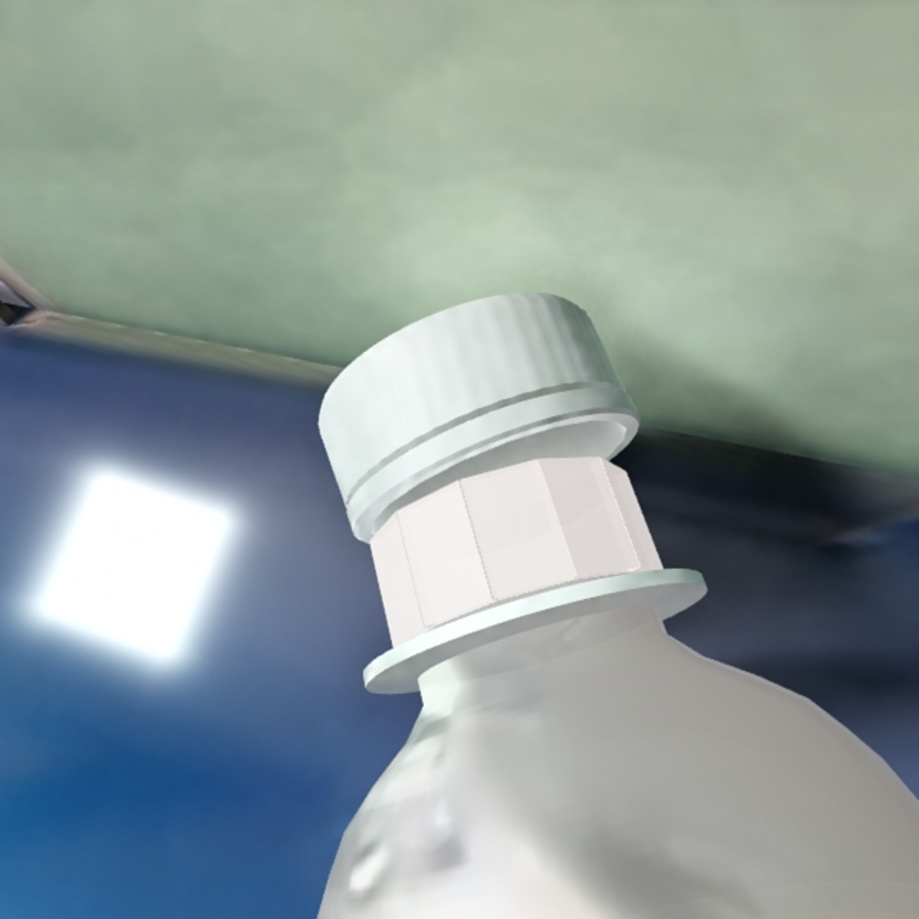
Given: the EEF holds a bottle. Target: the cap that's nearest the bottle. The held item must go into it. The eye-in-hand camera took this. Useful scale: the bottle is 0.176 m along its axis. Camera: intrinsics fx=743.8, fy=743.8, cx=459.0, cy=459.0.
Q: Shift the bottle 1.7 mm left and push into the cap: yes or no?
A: No. That move goes the wrong way. Tilt the bottle's tail end 5.1° right and 6.5° away from the camera, pivoting on its leading end. Shift the bottle 1.7 mm right. Then push it straight in.

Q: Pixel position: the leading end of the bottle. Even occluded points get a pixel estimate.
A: (499, 517)

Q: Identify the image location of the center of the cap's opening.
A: (500, 485)

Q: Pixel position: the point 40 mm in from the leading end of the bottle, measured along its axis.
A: (604, 865)

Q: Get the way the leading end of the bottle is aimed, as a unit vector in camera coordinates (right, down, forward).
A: [-0.26, -0.89, 0.39]

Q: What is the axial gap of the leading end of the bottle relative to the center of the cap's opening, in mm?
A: 3.8 mm

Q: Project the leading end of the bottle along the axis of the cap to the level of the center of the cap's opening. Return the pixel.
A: (488, 489)
